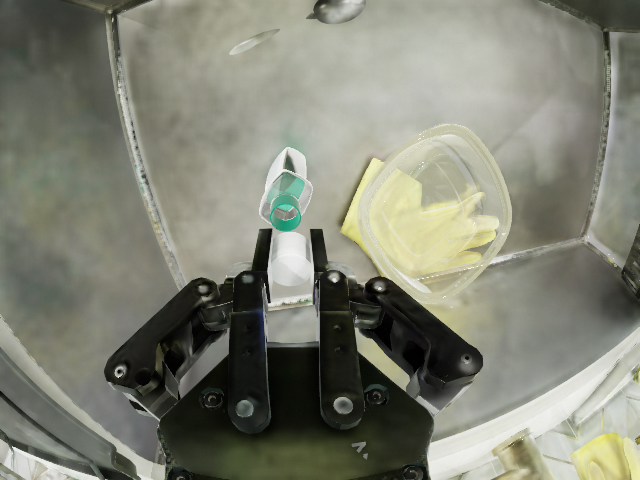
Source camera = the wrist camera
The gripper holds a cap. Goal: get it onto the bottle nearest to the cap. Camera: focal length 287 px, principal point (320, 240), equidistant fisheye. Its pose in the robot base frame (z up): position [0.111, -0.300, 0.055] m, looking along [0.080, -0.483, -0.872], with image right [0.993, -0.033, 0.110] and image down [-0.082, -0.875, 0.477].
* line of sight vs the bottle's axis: 24°
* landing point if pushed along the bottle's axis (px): (289, 224)
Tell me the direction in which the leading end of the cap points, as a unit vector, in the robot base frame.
[0.02, 0.15, -0.99]
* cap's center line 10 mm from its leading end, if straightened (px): (290, 258)
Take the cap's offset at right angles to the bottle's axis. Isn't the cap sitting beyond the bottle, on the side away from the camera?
Yes
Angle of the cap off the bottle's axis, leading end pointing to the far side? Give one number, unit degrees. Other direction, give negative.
-8
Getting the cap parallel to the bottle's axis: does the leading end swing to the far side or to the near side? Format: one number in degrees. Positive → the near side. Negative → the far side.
-8
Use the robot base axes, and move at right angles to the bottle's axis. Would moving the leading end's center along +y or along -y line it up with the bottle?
+y
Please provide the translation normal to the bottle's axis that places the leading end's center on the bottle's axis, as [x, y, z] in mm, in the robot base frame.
[-1.9, 4.9, 0.0]
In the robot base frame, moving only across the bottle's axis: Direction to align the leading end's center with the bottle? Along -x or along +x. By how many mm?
1.9 mm -x
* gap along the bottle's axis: 31.1 mm
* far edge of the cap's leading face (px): (290, 263)
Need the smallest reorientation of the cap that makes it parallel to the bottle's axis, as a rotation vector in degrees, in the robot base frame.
[-8, 1, 0]
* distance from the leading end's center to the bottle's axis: 5.3 mm
